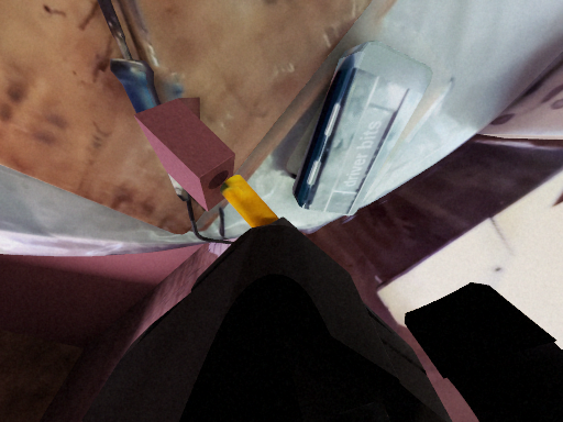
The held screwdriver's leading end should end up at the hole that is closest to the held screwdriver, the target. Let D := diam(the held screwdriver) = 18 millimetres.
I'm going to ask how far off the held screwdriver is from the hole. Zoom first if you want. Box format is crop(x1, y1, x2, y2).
crop(170, 130, 280, 240)
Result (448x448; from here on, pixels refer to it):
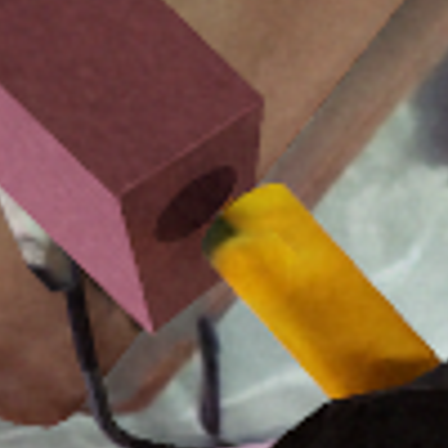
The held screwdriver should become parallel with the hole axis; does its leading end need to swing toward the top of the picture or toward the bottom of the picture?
Down
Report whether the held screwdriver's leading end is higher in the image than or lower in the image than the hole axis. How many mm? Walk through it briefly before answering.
Leading end at (227, 200), hole at (196, 205)
Gap along the axis ≈ 5.9 mm
Pushed straight in, it lands at (202, 176)
Its miss has a component of 24.8 px toward the top of the picture
Scale that way ≈ 5.74 px/mm
Offset = 24.8 / 5.74 = 4.3 mm
Final answer: Higher, 4.3 mm
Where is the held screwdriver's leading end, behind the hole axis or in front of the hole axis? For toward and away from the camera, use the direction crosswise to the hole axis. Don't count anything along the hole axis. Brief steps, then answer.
Leading end at (227, 200), hole at (196, 205)
Gap along the axis ≈ 5.9 mm
Pushed straight in, it lands at (202, 176)
Its miss has a component of 18.0 px toward the viewer
Scale that way ≈ 2.32 px/mm
Offset = 18.0 / 2.32 = 7.8 mm
Final answer: In front
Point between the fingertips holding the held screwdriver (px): (439, 420)
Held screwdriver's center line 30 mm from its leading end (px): (342, 330)
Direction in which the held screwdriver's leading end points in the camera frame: [-0.67, -0.74, 0.08]
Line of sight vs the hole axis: 69 deg
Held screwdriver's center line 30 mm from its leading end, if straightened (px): (353, 323)
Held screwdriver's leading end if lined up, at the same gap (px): (220, 228)
